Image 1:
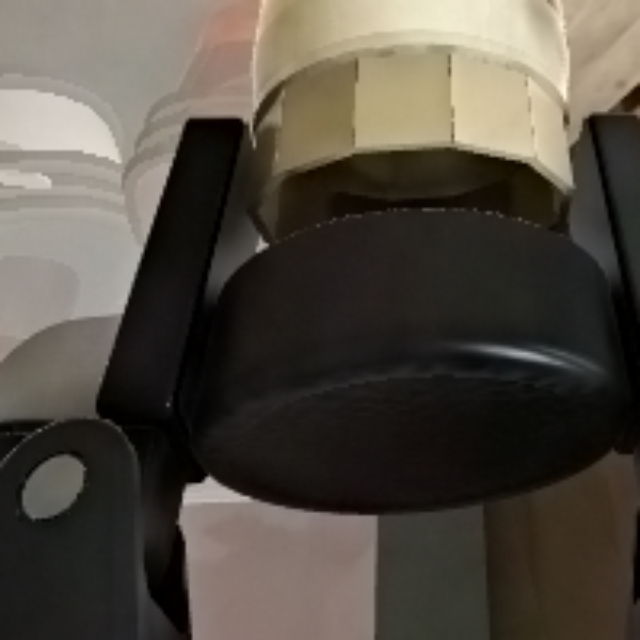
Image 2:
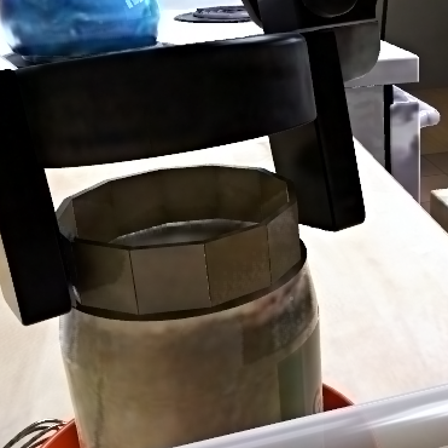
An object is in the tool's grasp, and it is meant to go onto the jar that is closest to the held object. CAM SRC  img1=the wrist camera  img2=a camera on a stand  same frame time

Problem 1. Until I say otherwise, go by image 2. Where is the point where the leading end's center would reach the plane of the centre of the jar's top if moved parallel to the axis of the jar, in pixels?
(184, 203)
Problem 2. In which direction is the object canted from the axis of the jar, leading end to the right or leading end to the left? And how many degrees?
right, 4°
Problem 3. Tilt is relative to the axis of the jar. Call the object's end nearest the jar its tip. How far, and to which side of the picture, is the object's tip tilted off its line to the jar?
4° to the right
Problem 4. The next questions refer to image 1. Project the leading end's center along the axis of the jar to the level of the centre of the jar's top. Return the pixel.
(416, 224)
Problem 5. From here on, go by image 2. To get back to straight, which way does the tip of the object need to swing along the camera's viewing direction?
Away from the camera
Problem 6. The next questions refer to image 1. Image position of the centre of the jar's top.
(415, 217)
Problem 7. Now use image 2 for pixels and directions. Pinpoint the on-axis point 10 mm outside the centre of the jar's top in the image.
(172, 146)
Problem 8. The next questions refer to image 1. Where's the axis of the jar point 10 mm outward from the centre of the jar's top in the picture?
(415, 296)
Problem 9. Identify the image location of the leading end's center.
(417, 313)
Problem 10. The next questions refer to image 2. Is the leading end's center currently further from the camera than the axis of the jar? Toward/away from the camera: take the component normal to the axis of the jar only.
no
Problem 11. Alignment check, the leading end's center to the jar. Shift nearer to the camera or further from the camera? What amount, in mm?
further, 2.1 mm
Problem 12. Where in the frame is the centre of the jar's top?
(179, 199)
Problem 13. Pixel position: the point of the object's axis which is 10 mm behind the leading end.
(166, 82)
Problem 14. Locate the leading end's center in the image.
(177, 141)
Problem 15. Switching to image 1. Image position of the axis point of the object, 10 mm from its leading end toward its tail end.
(417, 399)
